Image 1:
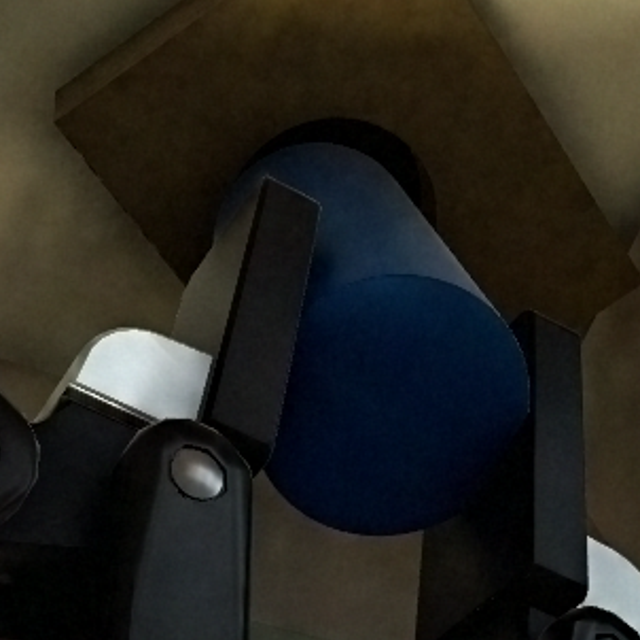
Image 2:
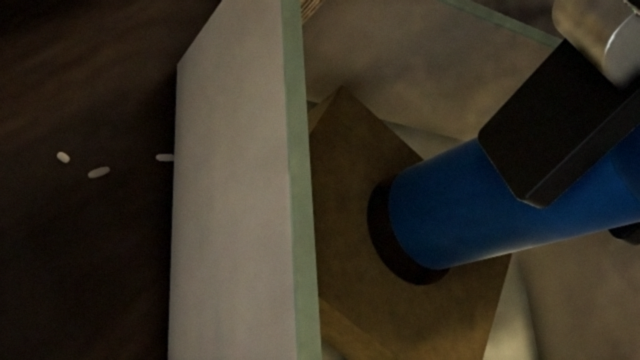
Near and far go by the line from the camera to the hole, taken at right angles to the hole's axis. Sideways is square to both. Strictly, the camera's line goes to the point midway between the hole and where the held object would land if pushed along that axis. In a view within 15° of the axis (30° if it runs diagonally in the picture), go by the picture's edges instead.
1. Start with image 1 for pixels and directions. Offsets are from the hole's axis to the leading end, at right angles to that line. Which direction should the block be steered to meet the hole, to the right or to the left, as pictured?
It should be steered to the right.

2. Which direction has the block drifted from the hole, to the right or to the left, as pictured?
It has drifted to the left.

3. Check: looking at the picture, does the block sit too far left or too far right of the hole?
Too far left

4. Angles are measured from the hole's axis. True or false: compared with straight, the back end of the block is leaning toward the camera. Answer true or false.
true
